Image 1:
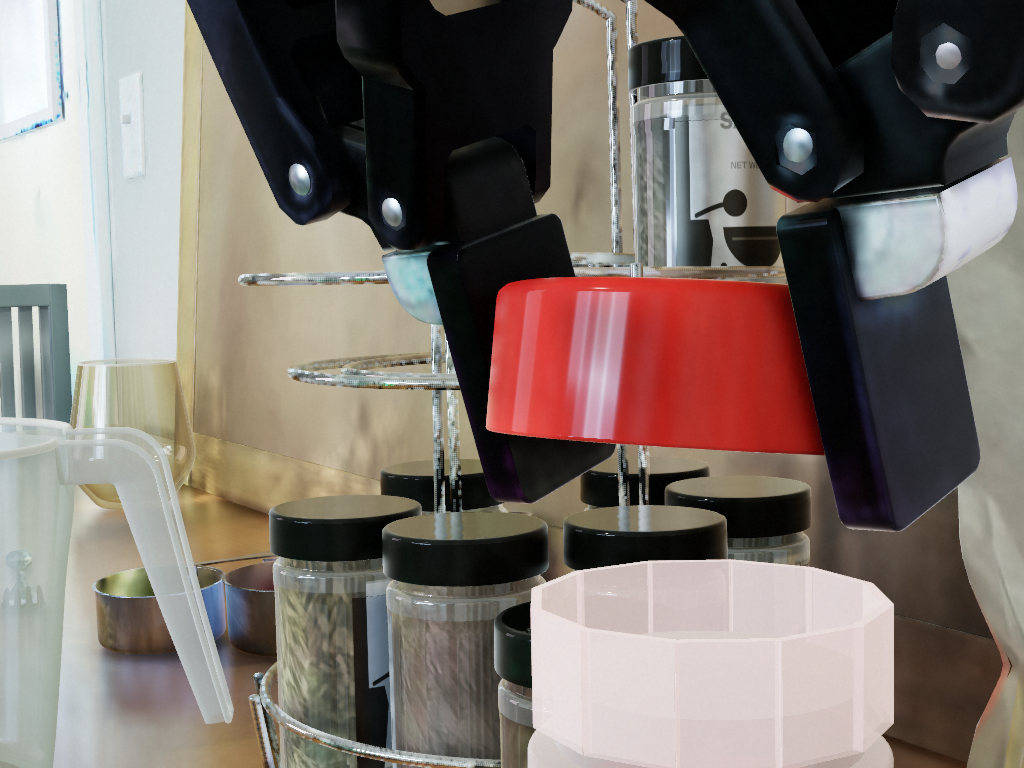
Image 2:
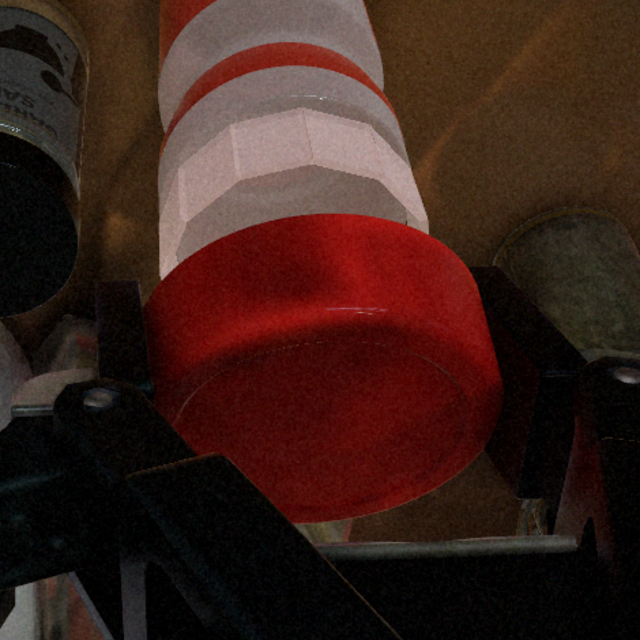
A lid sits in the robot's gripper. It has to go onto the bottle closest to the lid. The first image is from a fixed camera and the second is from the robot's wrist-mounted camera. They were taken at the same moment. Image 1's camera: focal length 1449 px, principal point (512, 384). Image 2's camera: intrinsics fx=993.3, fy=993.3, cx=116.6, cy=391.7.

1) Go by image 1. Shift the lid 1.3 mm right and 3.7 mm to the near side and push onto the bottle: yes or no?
No. That move goes the wrong way. Tilt the lid's rear end 4 degrees left and 5 degrees to the near side, pivoting on its leading end. Move the lid 1.3 mm right and 3.7 mm to the far side. Then slide it straight on.
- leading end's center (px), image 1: (694, 442)
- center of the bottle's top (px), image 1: (706, 596)
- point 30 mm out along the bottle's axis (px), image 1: (704, 372)
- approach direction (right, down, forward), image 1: [0.02, 1.00, 0.08]
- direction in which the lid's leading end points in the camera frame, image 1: [-0.06, 1.00, 0.00]
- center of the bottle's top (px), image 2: (295, 274)
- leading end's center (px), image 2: (304, 338)
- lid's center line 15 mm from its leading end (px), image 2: (314, 413)
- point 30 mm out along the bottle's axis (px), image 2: (316, 393)
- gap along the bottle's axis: 21.2 mm
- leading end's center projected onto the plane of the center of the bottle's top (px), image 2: (290, 258)
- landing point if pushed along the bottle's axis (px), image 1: (696, 602)
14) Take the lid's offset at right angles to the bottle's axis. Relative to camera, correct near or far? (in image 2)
Far
